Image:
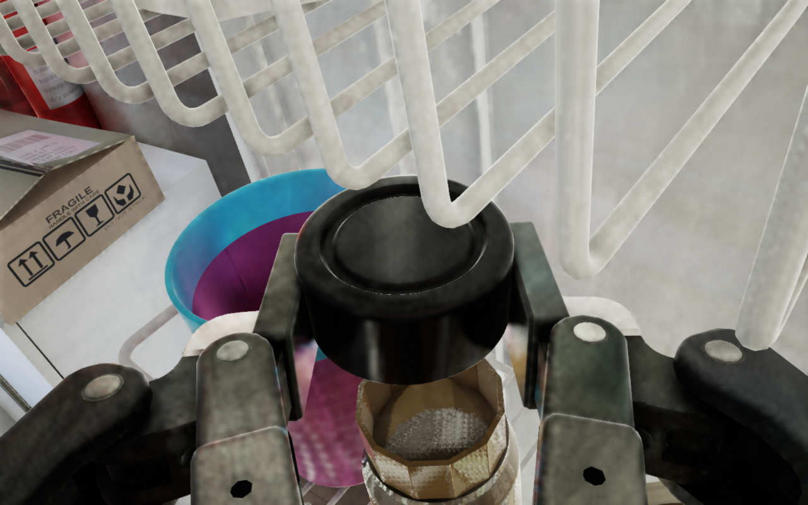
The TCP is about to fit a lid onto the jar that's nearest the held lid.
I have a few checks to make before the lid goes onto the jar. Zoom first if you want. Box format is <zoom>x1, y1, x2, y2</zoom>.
<zoom>160, 95, 570, 505</zoom>
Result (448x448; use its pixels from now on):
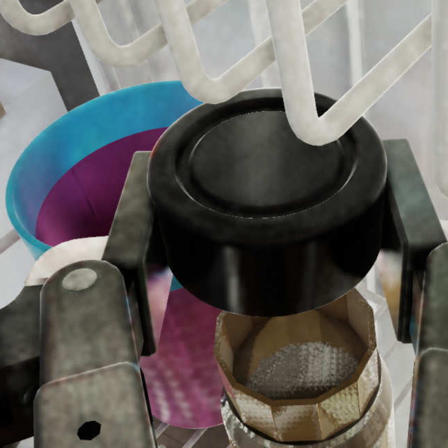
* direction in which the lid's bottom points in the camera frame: [0.07, 0.74, 0.67]
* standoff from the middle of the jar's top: 32.3 mm
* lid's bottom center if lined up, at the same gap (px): (275, 234)
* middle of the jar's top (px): (293, 330)
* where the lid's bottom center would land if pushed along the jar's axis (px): (290, 324)

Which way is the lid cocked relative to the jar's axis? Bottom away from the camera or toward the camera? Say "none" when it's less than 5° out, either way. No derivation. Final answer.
none

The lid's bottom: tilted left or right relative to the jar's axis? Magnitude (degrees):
left, 4°

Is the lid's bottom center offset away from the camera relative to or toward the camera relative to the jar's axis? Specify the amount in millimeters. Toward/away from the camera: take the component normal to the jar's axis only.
away, 1.8 mm

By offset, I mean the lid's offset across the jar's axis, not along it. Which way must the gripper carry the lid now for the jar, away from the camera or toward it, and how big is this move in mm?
Toward the camera, 1.8 mm.

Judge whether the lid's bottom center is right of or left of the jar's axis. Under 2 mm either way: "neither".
neither
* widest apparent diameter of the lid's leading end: 220 px
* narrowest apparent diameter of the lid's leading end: 159 px
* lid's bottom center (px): (272, 228)
